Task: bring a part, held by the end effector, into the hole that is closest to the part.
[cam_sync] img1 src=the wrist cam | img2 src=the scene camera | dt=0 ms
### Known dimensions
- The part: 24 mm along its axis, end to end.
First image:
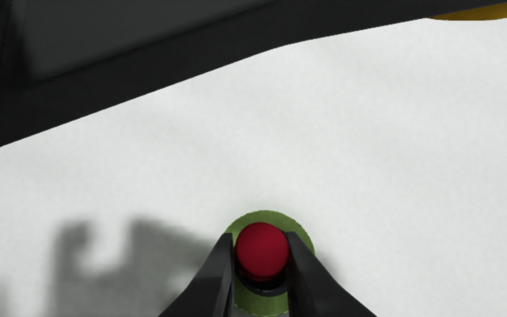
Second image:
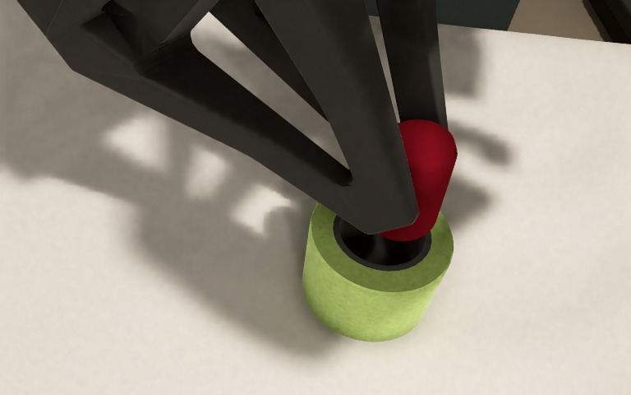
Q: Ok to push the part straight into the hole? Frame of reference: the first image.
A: No. Swing the part's rear end 3° left, pivoting on its leading end. Move the part 2.6 mm right and 1.9 mm down in the image. Then push it straight in.
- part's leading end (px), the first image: [259, 253]
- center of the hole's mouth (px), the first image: [266, 260]
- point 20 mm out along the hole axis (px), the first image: [271, 257]
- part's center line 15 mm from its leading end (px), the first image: [264, 251]
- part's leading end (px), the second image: [398, 213]
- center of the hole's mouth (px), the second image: [382, 230]
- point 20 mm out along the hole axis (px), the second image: [400, 173]
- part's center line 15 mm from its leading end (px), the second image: [410, 170]
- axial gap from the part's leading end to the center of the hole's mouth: 5.4 mm
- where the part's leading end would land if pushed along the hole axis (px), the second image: [393, 227]
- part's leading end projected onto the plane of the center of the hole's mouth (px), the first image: [258, 254]

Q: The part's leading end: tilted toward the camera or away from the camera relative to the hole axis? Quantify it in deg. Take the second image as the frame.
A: away, 2°
